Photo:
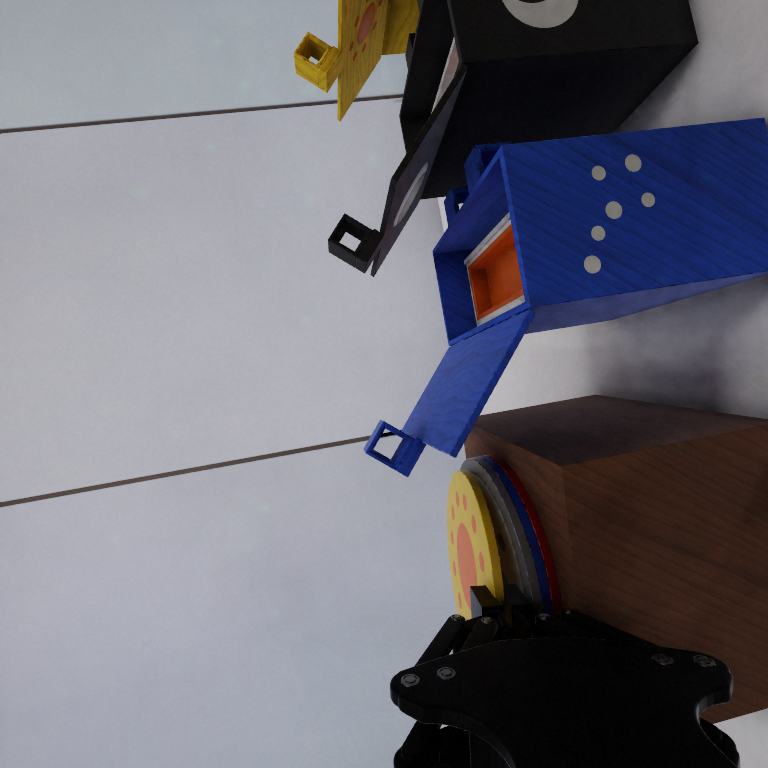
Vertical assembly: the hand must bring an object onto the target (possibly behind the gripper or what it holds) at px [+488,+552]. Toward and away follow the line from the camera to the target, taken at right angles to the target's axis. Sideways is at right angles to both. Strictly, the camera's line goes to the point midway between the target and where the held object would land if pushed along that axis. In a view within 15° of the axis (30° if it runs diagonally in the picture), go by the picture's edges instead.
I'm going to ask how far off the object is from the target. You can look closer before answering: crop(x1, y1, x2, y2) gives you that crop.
crop(210, 358, 620, 768)
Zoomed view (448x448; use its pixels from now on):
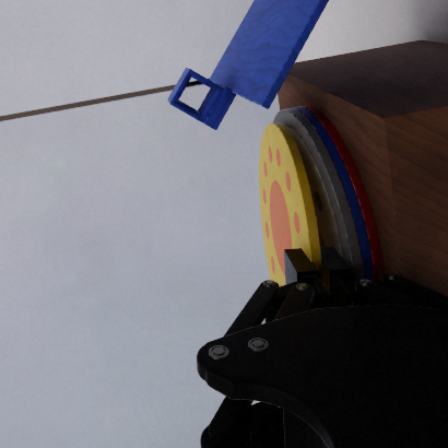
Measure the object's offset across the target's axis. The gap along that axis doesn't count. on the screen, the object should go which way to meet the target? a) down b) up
b
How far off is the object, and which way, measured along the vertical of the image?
4.1 mm toward the bottom
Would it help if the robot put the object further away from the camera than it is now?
No
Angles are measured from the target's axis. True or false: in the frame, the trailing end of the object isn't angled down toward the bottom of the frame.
True
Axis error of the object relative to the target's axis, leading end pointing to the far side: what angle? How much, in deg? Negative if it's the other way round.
0
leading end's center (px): [288, 226]
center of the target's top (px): [304, 212]
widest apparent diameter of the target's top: 230 px
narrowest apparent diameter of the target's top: 57 px
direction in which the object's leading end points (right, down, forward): [1.00, -0.04, 0.06]
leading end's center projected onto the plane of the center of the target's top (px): [304, 222]
